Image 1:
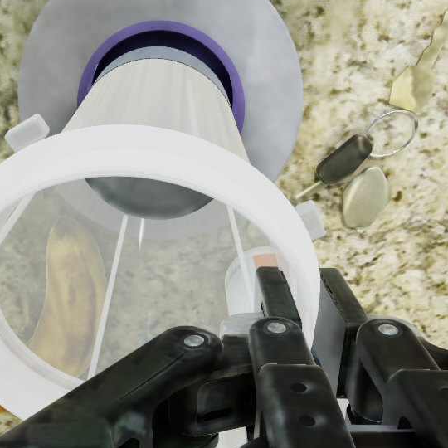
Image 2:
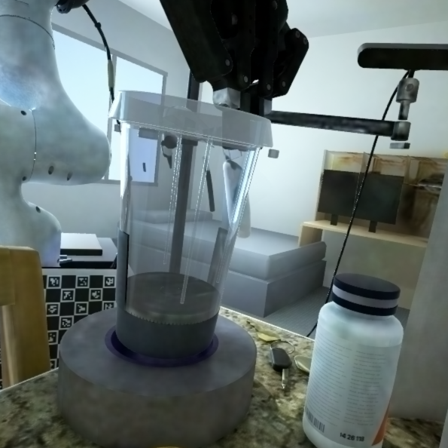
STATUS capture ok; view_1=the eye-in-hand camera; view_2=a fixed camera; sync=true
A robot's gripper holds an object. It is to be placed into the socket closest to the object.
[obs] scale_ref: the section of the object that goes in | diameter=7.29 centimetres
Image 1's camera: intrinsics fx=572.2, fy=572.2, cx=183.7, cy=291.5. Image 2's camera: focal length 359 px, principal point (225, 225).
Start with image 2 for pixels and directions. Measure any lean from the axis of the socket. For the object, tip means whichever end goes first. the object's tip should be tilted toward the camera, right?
yes

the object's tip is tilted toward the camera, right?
no

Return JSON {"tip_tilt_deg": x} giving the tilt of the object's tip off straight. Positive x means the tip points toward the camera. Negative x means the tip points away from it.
{"tip_tilt_deg": -5}

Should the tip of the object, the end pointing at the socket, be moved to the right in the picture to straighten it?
Yes

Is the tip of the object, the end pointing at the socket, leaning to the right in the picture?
No

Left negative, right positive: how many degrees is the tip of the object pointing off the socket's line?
-2°

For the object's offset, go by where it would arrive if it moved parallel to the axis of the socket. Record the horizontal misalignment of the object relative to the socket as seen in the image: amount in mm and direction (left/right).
1 mm right

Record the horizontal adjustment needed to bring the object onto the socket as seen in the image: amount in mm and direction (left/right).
1 mm left

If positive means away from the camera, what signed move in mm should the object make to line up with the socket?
+3 mm

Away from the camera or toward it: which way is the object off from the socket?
toward

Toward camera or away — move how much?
3 mm away from the camera.
